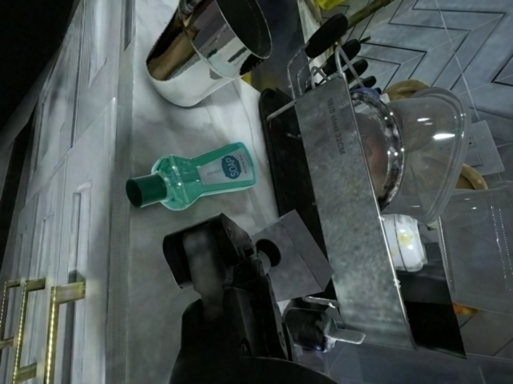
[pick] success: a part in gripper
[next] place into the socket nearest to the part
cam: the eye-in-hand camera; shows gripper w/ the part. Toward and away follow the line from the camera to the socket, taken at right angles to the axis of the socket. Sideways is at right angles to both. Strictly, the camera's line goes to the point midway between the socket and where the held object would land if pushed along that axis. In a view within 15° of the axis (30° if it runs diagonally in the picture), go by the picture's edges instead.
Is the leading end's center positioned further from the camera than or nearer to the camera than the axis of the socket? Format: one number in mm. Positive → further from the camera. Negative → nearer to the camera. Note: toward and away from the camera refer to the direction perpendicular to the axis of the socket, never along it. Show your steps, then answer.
Leading end at x=259, y=261, socket at x=267, y=252
Gap along the axis ≈ 3.3 mm
Pushed straight in, it lands at x=261, y=259
Its miss has a component of 8.7 px further from the camera
Scale that way ≈ 0.82 px/mm
Offset = 8.7 / 0.82 = 10.6 mm
So: +10.6
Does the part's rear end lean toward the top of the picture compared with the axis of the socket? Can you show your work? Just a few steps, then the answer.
Leading end at x=259, y=261
10 mm back along its center line: x=253, y=267
If it were straight, that would be at x=252, y=266
The difference has a component of 1.3 px toward the bottom of the picture
At about 1.22 px/mm, that's 1.3 / 1.22 = 1.1 mm
Its rear end leans asin(1.1 / 10) = 6° that way, so its leading end points toward the top of the picture
So: No
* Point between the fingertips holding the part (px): x=250, y=267
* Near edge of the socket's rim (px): x=275, y=245
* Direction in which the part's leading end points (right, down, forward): [0.46, -0.29, 0.84]
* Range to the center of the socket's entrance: 19.6 cm
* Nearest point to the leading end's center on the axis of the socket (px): x=265, y=254
